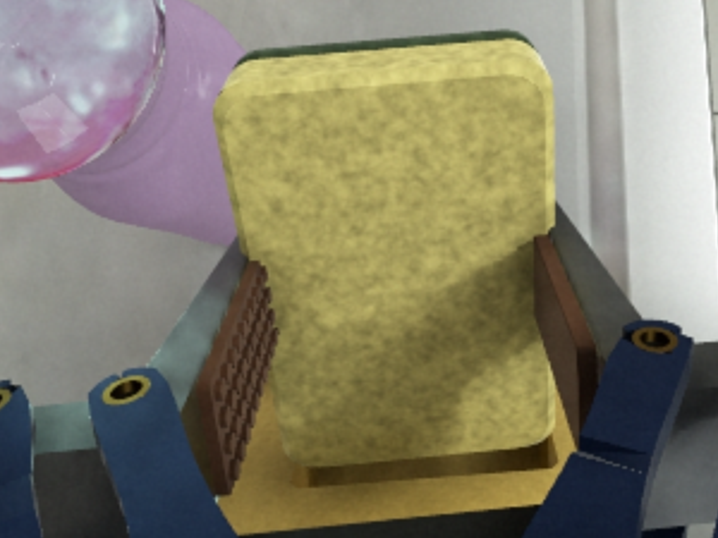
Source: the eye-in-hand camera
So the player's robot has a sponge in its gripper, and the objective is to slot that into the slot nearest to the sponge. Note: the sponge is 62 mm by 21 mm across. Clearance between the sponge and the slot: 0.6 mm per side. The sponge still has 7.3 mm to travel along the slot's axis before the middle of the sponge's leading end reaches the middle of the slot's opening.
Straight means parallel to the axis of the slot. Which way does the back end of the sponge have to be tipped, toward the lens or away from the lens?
Away from the lens
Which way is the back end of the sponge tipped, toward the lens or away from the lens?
Toward the lens
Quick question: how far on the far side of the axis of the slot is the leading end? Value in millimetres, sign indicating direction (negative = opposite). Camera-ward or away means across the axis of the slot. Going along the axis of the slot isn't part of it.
-2.2
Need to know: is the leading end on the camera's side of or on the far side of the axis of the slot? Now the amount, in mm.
Camera's side, 2.2 mm
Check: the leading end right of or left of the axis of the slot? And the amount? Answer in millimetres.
Left, 0.5 mm
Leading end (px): [421, 426]
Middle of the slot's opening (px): [424, 447]
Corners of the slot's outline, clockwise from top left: [304, 428], [545, 409], [560, 468], [288, 489]
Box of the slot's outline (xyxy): [288, 409, 560, 489]
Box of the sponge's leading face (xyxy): [298, 384, 545, 474]
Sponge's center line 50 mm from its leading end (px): [403, 255]
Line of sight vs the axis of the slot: 53 degrees
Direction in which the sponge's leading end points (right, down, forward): [0.06, 0.91, 0.41]
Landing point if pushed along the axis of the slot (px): [423, 453]
